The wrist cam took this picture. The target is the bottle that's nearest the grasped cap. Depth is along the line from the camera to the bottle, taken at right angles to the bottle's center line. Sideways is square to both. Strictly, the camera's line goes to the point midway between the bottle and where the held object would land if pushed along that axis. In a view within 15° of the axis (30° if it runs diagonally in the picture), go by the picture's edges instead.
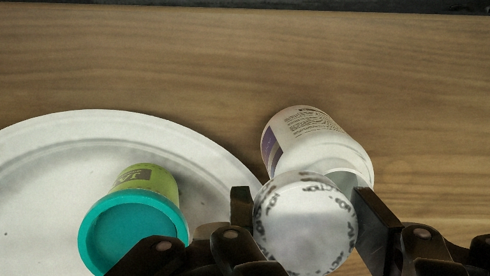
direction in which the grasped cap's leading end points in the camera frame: [-0.06, -0.22, 0.97]

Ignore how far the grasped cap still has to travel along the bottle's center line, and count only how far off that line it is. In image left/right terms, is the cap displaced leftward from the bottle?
Yes

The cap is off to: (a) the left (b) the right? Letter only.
a
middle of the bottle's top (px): (338, 203)

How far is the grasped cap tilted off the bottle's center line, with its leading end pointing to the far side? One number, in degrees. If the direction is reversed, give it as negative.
4.8

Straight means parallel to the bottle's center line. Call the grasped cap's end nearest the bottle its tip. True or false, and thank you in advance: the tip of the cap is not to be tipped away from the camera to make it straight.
True
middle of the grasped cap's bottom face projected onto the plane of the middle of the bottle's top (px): (296, 210)
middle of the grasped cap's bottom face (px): (297, 213)
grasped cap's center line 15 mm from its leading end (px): (304, 229)
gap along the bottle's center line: 3.1 mm
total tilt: 4.9°
